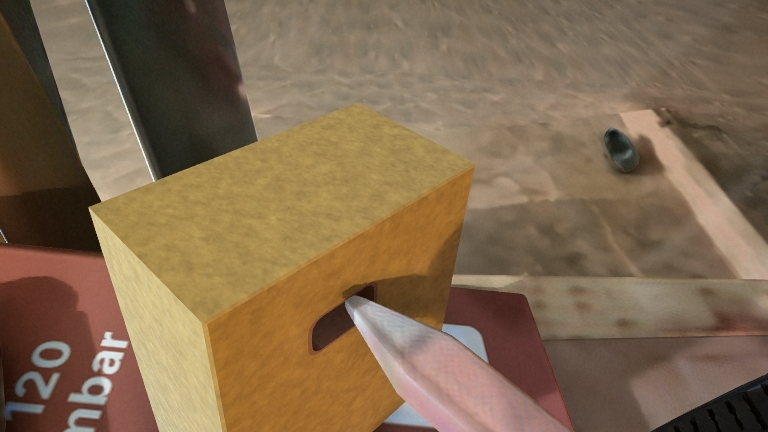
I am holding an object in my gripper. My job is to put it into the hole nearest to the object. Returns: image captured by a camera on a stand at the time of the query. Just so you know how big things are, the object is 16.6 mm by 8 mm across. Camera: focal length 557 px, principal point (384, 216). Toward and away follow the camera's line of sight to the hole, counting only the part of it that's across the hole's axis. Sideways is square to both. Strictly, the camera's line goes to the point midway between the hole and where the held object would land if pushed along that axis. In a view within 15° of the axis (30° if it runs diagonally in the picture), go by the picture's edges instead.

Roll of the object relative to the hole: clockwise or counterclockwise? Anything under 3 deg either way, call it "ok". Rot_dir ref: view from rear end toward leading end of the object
clockwise

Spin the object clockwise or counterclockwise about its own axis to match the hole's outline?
counterclockwise

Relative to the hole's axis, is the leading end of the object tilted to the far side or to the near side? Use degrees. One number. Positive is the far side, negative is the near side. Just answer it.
-6

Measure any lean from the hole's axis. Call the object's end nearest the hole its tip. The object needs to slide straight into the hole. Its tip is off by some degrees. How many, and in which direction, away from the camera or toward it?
6 degrees, toward the camera.

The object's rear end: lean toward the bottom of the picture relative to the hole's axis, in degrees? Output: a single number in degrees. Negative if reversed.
2

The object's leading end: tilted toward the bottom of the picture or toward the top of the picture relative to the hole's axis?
up

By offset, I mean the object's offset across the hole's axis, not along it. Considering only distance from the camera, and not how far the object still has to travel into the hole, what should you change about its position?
Move it farther from the camera

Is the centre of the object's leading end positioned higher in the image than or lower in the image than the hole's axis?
higher

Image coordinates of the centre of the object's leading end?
(349, 299)

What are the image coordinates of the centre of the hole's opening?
(344, 317)

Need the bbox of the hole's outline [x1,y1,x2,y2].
[312, 286, 374, 350]

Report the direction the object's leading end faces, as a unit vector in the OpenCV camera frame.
[-0.73, -0.53, 0.43]

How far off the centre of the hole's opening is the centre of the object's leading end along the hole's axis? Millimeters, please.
4 mm

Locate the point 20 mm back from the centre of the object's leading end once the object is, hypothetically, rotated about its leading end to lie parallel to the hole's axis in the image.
(418, 353)

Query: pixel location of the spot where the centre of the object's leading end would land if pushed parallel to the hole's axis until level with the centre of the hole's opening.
(338, 290)
